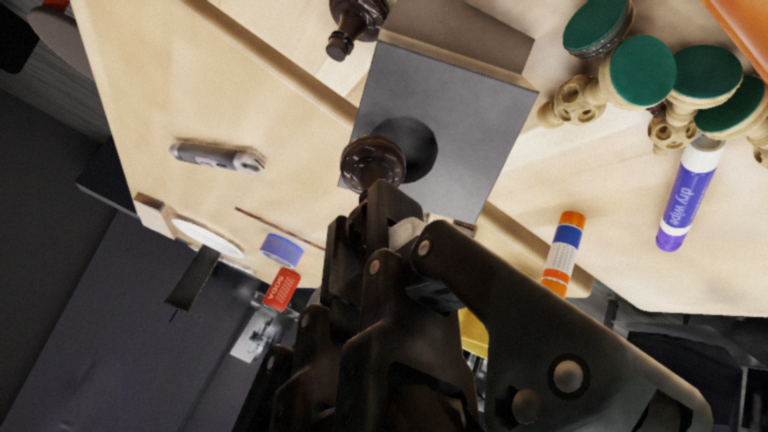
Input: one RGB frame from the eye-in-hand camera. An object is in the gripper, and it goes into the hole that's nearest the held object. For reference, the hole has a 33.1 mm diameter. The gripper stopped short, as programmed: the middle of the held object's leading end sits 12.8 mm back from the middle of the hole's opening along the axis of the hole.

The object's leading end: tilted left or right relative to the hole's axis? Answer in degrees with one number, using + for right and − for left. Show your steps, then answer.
Leading end at [372, 161]
10 mm back along its center line: [373, 175]
If it were straight, that would be at [371, 171]
The difference has a component of 1.8 px right
At about 2.4 px/mm, that's 1.8 / 2.4 = 0.8 mm
Its back end leans asin(0.8 / 10) = 5° that way, so its leading end points left
Final answer: -5
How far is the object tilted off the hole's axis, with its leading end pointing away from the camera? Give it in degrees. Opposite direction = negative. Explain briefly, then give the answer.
If it were straight, the object would be seen about 24° from end-on
It's seen about 34° from end-on
Its back end leans 34 - 24 = 10° away from the camera, so its leading end points toward the camera
Final answer: -10
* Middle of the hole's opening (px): [401, 151]
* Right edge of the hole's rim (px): [438, 153]
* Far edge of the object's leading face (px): [371, 187]
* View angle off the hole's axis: 22°
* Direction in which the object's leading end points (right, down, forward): [-0.04, -0.65, 0.76]
